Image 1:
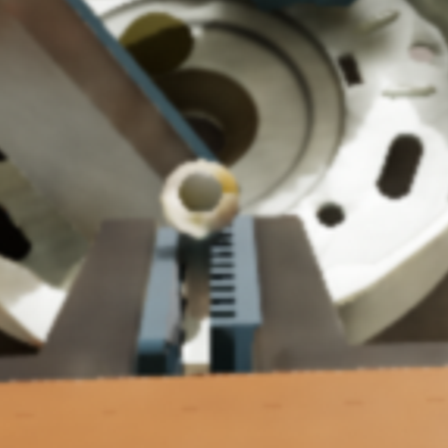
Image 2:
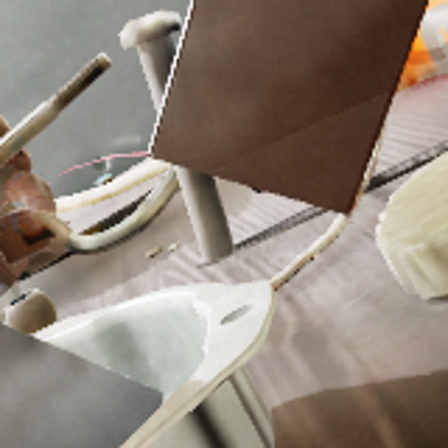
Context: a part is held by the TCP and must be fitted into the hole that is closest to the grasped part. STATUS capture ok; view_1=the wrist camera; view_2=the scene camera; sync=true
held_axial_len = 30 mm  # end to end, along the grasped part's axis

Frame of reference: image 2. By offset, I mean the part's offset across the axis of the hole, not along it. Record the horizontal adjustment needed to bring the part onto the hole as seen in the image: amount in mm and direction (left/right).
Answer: 1.9 mm left

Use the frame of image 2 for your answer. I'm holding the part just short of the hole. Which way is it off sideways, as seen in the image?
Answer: Right.

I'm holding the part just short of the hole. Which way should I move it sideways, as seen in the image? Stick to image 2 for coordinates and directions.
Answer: Left.

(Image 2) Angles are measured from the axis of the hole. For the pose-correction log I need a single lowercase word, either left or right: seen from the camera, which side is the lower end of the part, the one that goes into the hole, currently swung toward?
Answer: left

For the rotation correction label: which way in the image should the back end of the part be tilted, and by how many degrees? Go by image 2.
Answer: Left, 12°

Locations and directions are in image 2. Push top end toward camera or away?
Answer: away

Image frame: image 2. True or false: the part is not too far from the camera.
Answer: False
